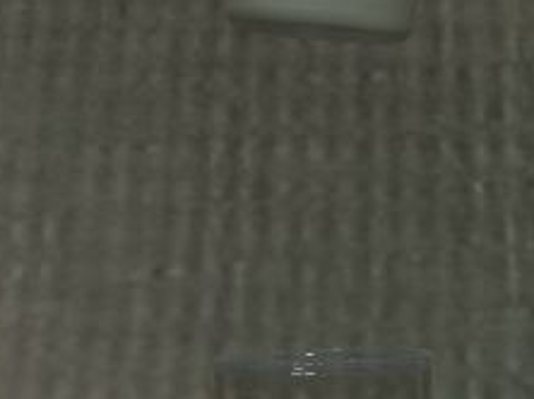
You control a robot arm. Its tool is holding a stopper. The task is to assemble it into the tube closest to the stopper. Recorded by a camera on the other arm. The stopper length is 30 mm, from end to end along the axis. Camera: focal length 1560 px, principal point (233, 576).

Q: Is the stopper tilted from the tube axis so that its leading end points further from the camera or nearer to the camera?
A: Further

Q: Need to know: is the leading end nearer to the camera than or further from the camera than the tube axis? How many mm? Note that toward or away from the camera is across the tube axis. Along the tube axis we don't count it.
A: Hard to tell from this view: somewhere between 6 mm nearer and 8 mm further. I'd look again from closer, or from another side.
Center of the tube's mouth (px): (322, 354)
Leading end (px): (317, 34)
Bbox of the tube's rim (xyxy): [224, 348, 419, 361]
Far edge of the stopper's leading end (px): (318, 42)
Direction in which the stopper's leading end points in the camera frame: [-0.10, 0.96, 0.25]
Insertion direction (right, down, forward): [0.03, 0.98, 0.20]
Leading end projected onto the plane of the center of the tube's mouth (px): (323, 354)
